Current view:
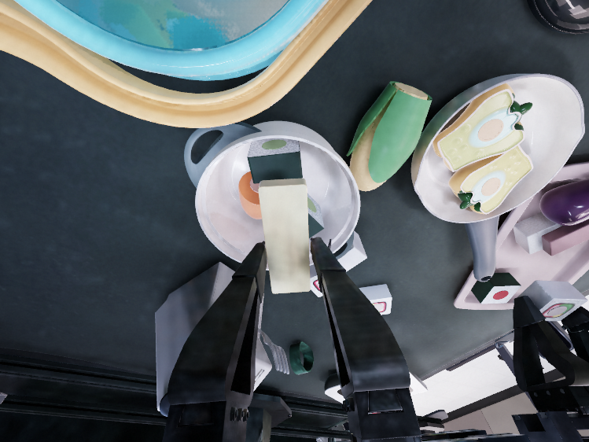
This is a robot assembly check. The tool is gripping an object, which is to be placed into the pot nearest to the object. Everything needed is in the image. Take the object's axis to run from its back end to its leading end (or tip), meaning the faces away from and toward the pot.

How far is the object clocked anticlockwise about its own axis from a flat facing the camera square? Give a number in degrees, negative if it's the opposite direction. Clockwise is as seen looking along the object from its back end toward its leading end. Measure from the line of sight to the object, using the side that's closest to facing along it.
+4
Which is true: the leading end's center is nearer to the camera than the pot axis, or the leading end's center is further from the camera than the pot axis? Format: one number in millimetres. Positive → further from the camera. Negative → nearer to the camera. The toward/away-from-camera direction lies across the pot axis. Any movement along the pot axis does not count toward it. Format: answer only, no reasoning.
-4.7
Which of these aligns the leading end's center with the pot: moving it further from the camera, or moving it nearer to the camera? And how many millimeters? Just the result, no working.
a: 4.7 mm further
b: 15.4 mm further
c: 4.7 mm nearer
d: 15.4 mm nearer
a
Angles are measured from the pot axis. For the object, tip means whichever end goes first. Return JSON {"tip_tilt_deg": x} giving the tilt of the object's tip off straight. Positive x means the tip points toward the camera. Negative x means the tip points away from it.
{"tip_tilt_deg": -8}
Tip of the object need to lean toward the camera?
Yes
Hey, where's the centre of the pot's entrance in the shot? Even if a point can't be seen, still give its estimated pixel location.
(279, 216)
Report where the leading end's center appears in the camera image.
(287, 236)
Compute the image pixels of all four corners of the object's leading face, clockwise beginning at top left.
(259, 180), (305, 177), (309, 281), (272, 283)
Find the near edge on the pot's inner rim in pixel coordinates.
(279, 137)
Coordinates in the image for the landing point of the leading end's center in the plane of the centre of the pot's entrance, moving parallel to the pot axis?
(286, 210)
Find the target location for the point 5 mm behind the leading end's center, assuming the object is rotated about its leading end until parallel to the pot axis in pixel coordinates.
(287, 242)
